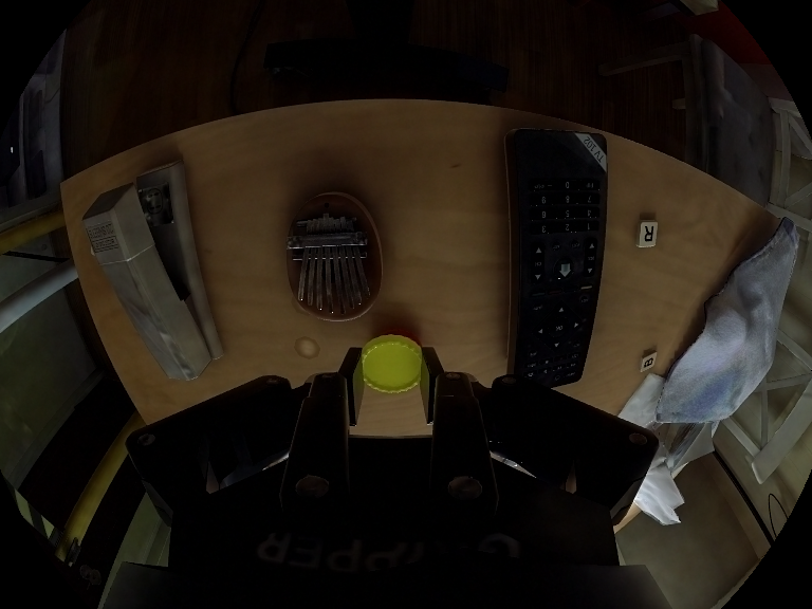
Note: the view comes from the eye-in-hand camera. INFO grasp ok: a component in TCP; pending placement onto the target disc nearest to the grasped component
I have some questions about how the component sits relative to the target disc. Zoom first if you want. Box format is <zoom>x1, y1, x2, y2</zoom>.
<zoom>310, 250, 510, 450</zoom>
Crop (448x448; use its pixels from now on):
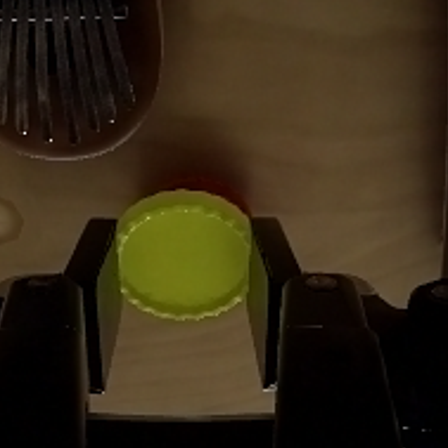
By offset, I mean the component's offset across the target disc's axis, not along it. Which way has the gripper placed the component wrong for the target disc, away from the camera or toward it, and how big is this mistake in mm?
Toward the camera, 21.6 mm.
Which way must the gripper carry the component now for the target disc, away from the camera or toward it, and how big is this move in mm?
Away from the camera, 21.6 mm.
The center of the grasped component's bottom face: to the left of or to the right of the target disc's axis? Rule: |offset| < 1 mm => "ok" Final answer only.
Left
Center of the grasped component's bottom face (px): (184, 249)
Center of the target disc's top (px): (198, 239)
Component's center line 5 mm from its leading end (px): (184, 263)
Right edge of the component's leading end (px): (257, 248)
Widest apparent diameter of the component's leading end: 146 px
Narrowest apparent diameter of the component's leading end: 114 px
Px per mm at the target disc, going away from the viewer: 2.9
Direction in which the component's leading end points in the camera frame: [-0.03, -0.46, 0.89]
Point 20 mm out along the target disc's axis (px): (199, 286)
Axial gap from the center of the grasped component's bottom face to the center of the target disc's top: 32.5 mm
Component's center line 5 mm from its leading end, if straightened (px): (184, 263)
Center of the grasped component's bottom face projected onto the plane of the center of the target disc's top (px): (184, 172)
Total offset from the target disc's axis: 21.8 mm
